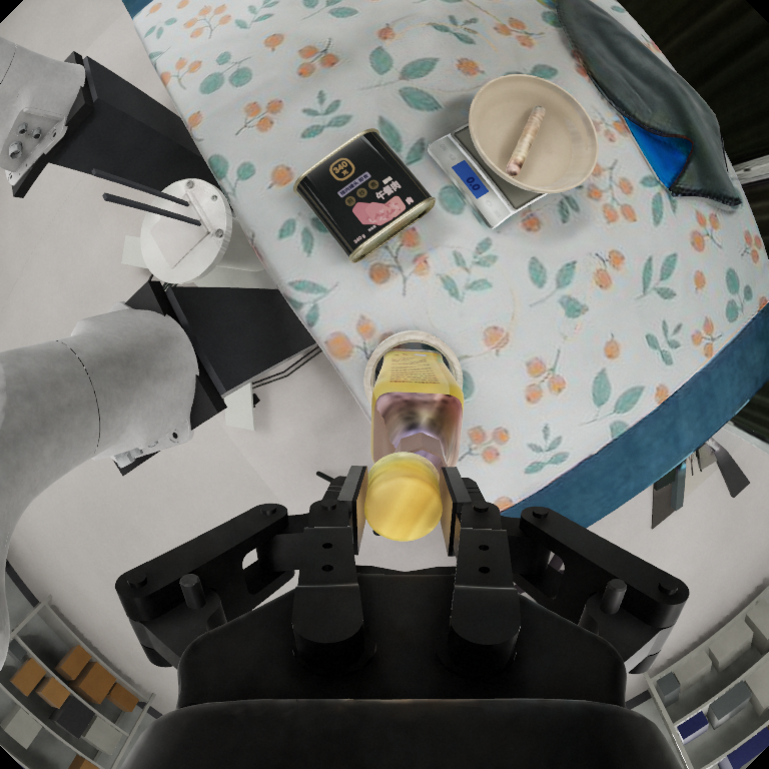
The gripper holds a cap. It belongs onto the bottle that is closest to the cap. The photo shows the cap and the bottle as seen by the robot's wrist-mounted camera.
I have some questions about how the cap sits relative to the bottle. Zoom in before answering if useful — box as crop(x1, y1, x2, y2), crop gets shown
crop(310, 420, 490, 600)
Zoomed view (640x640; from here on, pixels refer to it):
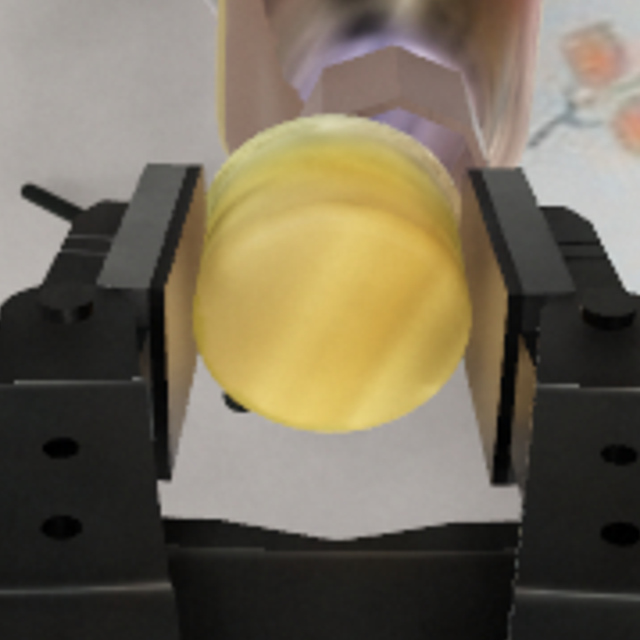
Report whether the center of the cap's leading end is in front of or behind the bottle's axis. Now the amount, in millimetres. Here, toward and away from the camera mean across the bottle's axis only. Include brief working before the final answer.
Leading end at (332, 231), bottle at (392, 192)
Gap along the axis ≈ 7.1 mm
Pushed straight on, it lands at (332, 205)
Its miss has a component of 10.6 px away from the viewer
Scale that way ≈ 6.8 px/mm
Offset = 10.6 / 6.8 = 1.6 mm
So: behind, 1.6 mm
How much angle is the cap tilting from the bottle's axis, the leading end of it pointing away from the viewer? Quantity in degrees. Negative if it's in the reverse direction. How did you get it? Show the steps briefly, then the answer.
If it were straight, the cap would be seen about 29° from end-on
It's seen about 30° from end-on
Its rear end leans 30 - 29 = 1° away from the viewer, so its leading end points toward the viewer
So: -1
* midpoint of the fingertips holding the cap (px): (333, 262)
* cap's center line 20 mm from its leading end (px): (332, 321)
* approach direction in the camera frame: [0.05, -0.23, 0.97]
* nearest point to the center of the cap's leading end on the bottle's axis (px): (395, 218)
